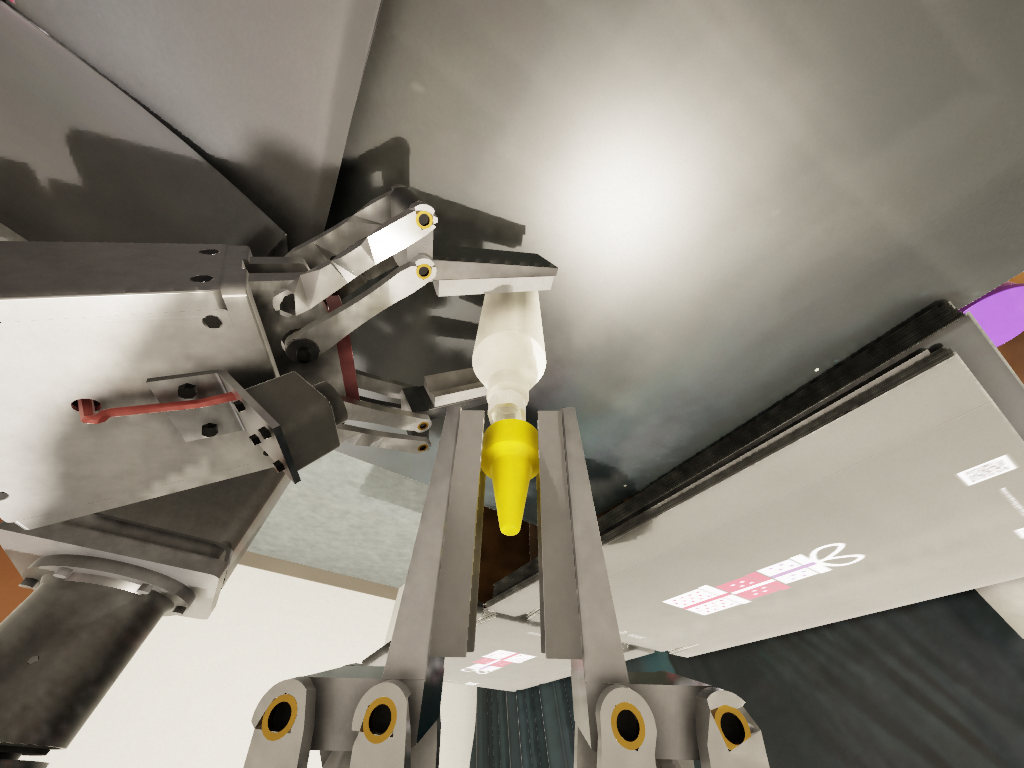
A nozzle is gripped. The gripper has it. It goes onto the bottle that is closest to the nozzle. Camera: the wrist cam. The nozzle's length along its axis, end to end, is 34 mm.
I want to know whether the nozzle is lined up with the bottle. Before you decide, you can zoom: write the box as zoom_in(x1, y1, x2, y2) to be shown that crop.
zoom_in(360, 320, 630, 590)
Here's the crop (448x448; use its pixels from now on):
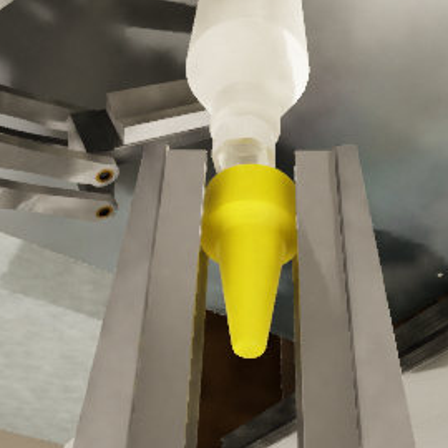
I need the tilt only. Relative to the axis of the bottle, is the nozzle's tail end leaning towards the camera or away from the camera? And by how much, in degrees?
4° towards
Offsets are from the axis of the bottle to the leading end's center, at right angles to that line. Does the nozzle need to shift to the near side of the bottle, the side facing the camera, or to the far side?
far
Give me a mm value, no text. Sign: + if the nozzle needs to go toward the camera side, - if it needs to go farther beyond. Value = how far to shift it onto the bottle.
-5.1
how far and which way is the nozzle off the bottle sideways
2.0 mm right
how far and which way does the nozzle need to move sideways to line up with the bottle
2.0 mm left
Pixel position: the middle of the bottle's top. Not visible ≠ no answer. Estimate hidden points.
(243, 161)
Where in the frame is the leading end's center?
(251, 198)
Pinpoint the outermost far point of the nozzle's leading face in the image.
(250, 231)
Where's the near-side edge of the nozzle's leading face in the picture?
(252, 161)
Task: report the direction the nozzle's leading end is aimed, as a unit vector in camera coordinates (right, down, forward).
[0.01, -0.56, 0.83]
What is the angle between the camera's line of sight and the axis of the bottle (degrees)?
44
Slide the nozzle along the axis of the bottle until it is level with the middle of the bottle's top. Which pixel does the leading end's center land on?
(252, 145)
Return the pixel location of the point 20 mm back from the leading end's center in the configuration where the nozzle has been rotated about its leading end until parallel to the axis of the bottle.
(249, 282)
